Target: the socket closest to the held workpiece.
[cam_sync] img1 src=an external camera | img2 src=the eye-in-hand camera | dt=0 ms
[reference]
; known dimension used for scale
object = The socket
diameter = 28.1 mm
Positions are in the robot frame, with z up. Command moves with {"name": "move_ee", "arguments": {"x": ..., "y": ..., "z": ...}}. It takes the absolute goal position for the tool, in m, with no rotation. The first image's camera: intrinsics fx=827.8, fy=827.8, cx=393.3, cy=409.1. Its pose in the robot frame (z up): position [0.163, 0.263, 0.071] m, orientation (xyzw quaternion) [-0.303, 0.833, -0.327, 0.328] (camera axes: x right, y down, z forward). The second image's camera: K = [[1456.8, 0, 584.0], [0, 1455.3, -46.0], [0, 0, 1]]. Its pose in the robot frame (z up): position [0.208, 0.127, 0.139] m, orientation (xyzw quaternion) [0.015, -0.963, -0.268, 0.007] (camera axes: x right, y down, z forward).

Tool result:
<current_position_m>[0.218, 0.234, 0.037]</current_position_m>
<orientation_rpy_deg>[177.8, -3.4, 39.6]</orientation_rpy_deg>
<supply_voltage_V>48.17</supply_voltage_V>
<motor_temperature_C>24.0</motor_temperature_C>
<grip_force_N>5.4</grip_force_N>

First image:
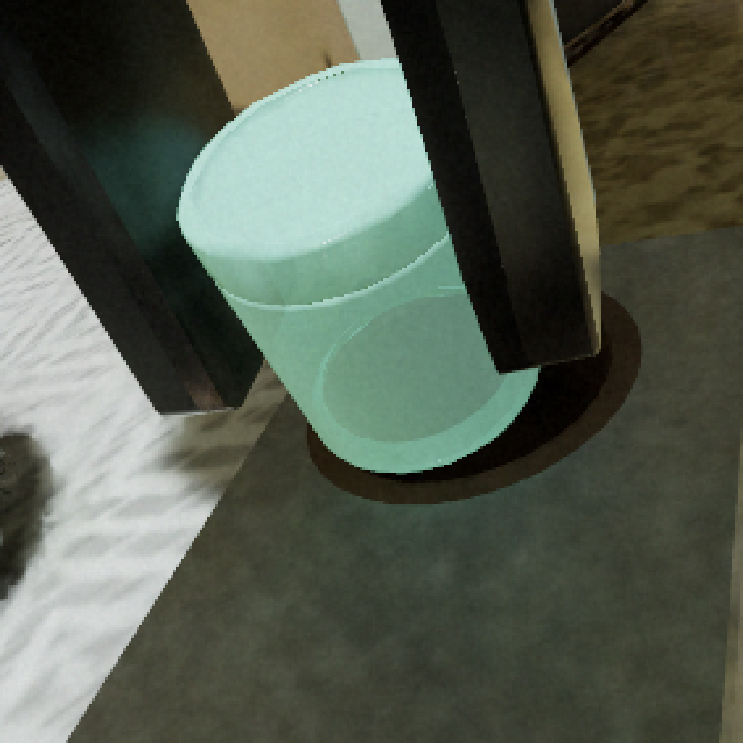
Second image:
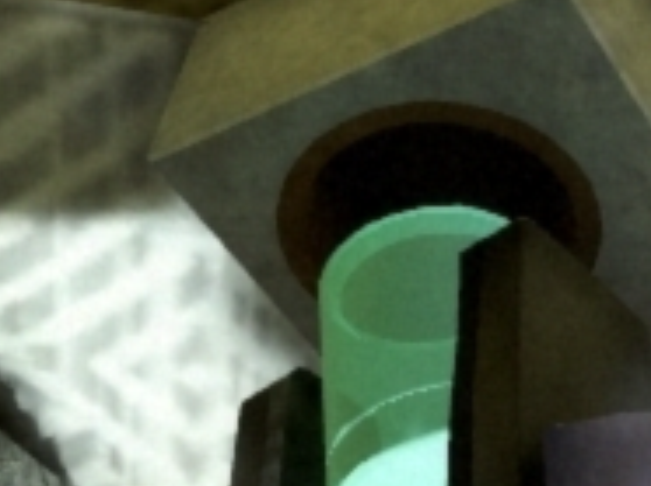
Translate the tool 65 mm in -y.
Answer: {"name": "move_ee", "arguments": {"x": 0.218, "y": 0.169, "z": 0.037}}
